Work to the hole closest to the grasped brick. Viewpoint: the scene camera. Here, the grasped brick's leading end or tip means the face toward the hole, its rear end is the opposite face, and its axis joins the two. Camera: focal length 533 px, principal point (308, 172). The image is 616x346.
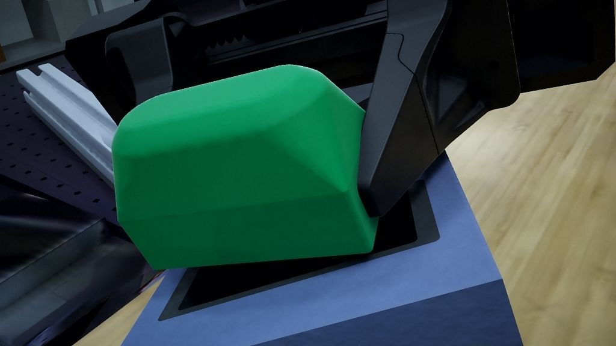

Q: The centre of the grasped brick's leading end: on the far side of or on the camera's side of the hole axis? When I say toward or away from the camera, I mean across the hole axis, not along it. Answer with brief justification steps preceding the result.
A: Leading end at (269, 220), hole at (298, 245)
Gap along the axis ≈ 9.1 mm
Pushed straight in, it lands at (282, 247)
Its miss has a component of 4.9 px away from the camera
Scale that way ≈ 1.48 px/mm
Offset = 4.9 / 1.48 = 3.3 mm
=> far side
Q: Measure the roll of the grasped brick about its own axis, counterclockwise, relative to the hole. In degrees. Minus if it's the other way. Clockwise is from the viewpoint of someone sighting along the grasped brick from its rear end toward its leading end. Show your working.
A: Across its leading end, its midline runs from (175, 231) to (381, 207)
Matched to the hole, that would run from (166, 249) to (382, 188)
So it's rolled about 14° clockwise
=> -14
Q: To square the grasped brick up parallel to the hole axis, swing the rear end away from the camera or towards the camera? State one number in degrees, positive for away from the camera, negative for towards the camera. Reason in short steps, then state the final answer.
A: If it were straight, the grasped brick would be seen about 69° from end-on
It's seen about 56° from end-on
Its rear end leans 69 - 56 = 13° towards the camera, so its leading end points away from the camera
=> +13
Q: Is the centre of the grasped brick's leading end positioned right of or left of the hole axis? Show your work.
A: Leading end at (269, 220), hole at (298, 245)
Gap along the axis ≈ 9.1 mm
Pushed straight in, it lands at (282, 247)
Its miss has a component of 15.3 px left
Scale that way ≈ 3.6 px/mm
Offset = 15.3 / 3.6 = 4.2 mm
=> left
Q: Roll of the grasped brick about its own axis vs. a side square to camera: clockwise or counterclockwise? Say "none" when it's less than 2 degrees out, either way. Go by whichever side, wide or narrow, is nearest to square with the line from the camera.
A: clockwise
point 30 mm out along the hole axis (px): (255, 149)
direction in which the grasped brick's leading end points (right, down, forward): [0.35, 0.78, 0.52]
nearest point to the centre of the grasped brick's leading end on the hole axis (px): (285, 217)
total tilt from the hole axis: 14 degrees
